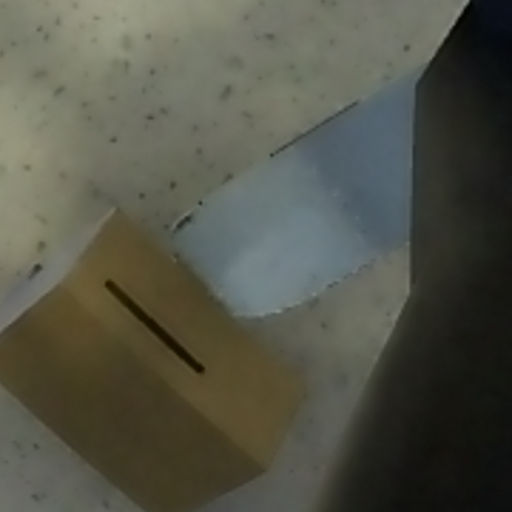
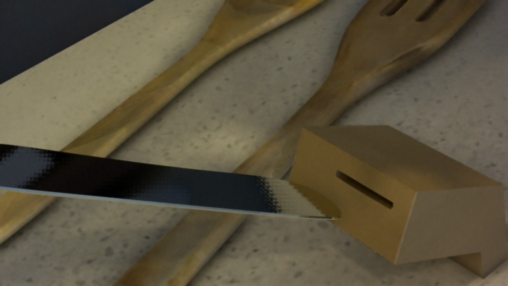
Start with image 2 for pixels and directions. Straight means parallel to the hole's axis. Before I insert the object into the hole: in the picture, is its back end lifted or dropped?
Lifted
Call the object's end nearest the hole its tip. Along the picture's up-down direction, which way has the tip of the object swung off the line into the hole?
Downward
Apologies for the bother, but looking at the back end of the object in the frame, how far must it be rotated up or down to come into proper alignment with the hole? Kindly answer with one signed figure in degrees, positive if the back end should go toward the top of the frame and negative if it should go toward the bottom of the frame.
-6°
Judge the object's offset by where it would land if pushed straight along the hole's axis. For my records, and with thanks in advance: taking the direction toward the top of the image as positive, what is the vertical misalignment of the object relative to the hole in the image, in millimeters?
-3.2 mm
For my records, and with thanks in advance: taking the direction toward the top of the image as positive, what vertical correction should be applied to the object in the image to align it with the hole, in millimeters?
+3.2 mm
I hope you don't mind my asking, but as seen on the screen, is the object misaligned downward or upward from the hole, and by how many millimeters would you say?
Downward, 3.2 mm
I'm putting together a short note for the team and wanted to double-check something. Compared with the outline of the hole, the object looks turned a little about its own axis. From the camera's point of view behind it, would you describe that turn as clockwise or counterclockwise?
Clockwise
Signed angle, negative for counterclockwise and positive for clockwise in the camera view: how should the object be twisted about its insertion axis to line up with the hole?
-4°
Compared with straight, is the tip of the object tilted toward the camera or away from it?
The tip is tilted 4° away from the camera.
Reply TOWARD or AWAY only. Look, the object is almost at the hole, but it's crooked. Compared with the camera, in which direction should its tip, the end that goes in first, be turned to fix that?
TOWARD
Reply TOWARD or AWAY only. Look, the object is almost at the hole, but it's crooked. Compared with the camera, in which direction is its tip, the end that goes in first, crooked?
AWAY
